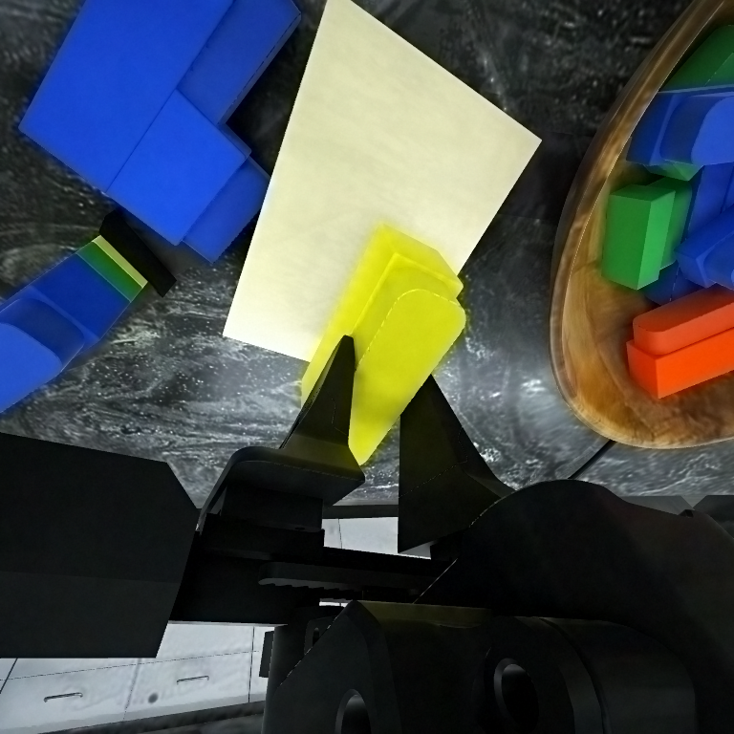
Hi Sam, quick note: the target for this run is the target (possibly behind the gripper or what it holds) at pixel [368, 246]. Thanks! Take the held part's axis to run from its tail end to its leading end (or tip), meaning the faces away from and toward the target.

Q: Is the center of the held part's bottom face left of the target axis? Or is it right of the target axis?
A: Left

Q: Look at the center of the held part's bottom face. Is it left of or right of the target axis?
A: Left

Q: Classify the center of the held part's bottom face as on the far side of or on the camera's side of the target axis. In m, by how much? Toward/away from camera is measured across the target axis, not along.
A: Far side, 0.0265 m

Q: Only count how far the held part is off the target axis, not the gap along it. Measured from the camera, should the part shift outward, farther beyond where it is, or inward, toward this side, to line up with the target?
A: Inward

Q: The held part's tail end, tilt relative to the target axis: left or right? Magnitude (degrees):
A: Left, 3°

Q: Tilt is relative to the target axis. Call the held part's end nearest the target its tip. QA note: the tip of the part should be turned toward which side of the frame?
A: Left

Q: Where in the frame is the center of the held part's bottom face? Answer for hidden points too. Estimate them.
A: [363, 321]

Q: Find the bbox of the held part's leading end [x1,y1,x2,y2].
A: [301, 221, 439, 394]

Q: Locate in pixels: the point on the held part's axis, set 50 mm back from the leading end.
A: [375, 382]

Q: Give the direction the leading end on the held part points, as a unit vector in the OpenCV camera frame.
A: [-0.11, -0.60, 0.79]

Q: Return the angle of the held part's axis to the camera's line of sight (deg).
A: 30°

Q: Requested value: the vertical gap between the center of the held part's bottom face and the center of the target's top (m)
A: 0.0255 m

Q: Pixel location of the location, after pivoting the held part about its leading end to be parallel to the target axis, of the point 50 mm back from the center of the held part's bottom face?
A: [382, 380]

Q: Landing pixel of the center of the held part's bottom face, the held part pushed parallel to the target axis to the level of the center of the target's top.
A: [357, 300]
